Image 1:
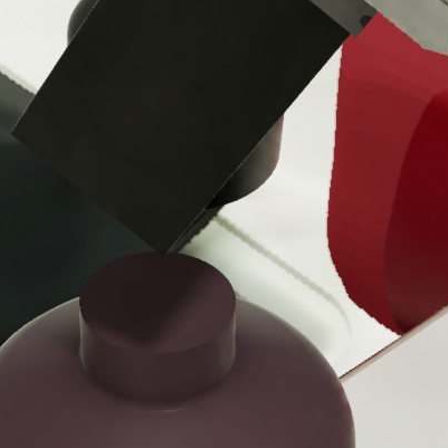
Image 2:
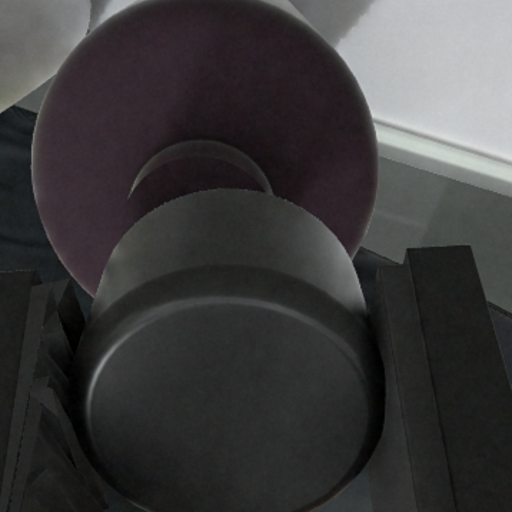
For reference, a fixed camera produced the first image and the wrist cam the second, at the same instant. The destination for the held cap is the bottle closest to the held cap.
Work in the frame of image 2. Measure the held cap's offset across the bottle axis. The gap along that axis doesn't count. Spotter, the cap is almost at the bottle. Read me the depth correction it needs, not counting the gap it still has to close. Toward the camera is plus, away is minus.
-0.7 mm

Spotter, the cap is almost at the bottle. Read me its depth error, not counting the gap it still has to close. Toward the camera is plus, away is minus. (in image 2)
+0.7 mm

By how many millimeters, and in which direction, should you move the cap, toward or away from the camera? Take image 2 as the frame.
0.7 mm away from the camera

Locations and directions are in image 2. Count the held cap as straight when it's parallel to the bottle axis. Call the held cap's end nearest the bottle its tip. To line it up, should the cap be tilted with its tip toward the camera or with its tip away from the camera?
Tilt it 3° with its tip away from the camera.

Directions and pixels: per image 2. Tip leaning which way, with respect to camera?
Toward the camera.

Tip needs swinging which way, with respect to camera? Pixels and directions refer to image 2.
Away from the camera.

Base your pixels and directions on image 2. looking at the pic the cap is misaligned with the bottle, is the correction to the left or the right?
to the left

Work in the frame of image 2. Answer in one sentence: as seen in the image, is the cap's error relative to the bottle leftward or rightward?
Its error is rightward.
